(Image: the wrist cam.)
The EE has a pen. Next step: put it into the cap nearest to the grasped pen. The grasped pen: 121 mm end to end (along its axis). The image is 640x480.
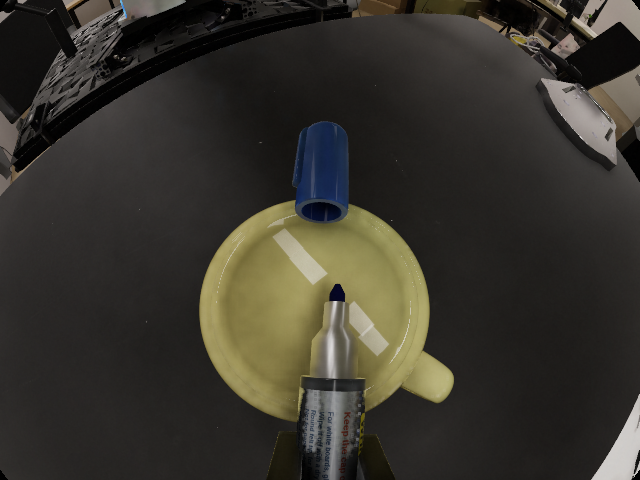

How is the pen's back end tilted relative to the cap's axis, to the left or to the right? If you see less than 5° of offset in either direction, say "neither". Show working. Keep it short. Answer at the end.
Leading end at (337, 283)
50 mm back along its center line: (328, 454)
If it were straight, that would be at (329, 449)
The difference has a component of 0.9 px to the left
At about 3.64 px/mm, that's 0.9 / 3.64 = 0.2 mm
Its back end leans asin(0.2 / 50) = 0° that way
Answer: neither
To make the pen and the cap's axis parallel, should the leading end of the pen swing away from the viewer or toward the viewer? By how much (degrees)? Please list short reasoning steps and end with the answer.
If it were straight, the pen would be seen about 77° from end-on
It's seen about 72° from end-on
Its back end leans 77 - 72 = 5° toward the viewer, so its leading end points away from the viewer
Answer: 5° toward
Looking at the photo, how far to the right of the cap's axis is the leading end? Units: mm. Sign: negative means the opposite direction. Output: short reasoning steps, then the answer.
Leading end at (337, 283), cap at (321, 212)
Gap along the axis ≈ 23.4 mm
Pushed straight in, it lands at (339, 213)
Its miss has a component of 18.5 px to the right
Scale that way ≈ 3.06 px/mm
Offset = 18.5 / 3.06 = 6.0 mm
Answer: 6.0
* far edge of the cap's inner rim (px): (321, 221)
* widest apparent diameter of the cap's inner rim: 40 px
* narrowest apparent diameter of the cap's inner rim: 19 px
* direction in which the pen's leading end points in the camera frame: [0.06, -0.89, 0.45]
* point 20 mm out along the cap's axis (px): (318, 271)
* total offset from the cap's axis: 6.1 mm
